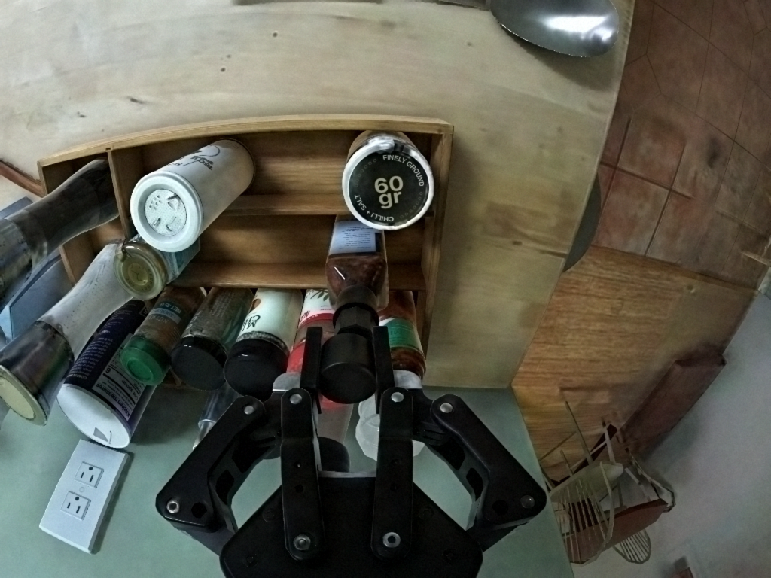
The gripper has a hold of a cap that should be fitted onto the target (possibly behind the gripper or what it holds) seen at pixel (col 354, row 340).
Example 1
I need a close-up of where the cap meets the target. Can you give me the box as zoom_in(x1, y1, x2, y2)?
zoom_in(280, 300, 400, 420)
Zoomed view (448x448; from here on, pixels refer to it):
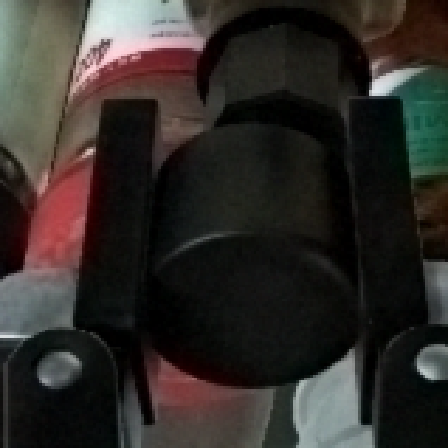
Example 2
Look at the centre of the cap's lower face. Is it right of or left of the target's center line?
left
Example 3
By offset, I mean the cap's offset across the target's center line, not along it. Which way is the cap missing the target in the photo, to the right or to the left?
It's missing it to the left.
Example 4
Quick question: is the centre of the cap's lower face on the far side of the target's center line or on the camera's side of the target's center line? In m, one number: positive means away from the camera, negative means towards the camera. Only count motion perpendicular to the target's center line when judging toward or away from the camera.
-0.0039
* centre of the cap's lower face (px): [253, 203]
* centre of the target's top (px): [279, 151]
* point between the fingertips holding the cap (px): [253, 149]
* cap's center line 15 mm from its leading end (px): [253, 285]
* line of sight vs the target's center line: 40 deg
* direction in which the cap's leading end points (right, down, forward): [-0.08, -0.51, 0.86]
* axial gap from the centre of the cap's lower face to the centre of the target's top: 0.0150 m
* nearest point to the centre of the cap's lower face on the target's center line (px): [276, 226]
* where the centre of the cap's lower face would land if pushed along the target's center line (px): [257, 128]
